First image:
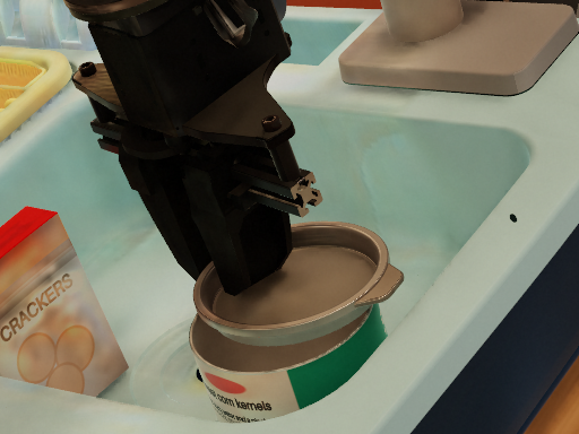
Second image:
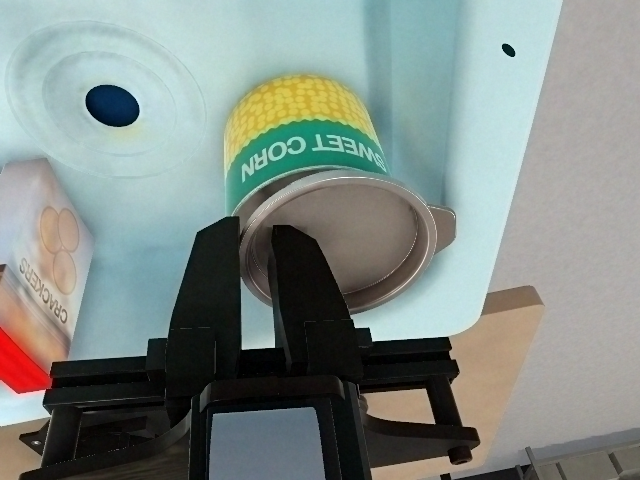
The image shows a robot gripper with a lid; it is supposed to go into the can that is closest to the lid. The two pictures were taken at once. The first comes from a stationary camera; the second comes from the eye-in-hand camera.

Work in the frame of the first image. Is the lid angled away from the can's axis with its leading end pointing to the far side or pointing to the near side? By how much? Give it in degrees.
3° to the near side
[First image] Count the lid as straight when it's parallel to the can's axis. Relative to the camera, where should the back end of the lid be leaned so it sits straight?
Toward the camera
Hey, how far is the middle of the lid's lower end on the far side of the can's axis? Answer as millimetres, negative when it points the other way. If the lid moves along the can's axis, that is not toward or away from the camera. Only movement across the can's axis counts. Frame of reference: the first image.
-1
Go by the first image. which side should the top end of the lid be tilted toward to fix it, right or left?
left
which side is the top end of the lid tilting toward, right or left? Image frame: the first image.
right
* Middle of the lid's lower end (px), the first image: x=296, y=296
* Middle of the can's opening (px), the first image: x=280, y=313
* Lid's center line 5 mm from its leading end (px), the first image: x=292, y=283
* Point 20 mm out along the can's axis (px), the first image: x=263, y=261
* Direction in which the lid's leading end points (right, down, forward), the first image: [0.23, 0.85, 0.47]
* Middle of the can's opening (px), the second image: x=317, y=236
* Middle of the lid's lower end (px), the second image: x=334, y=238
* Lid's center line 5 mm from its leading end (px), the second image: x=337, y=249
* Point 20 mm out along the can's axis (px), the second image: x=326, y=284
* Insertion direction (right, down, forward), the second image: [-0.15, -0.73, 0.66]
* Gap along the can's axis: 5 mm
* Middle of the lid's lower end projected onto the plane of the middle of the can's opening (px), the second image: x=332, y=227
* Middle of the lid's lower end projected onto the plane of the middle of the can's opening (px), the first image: x=300, y=309
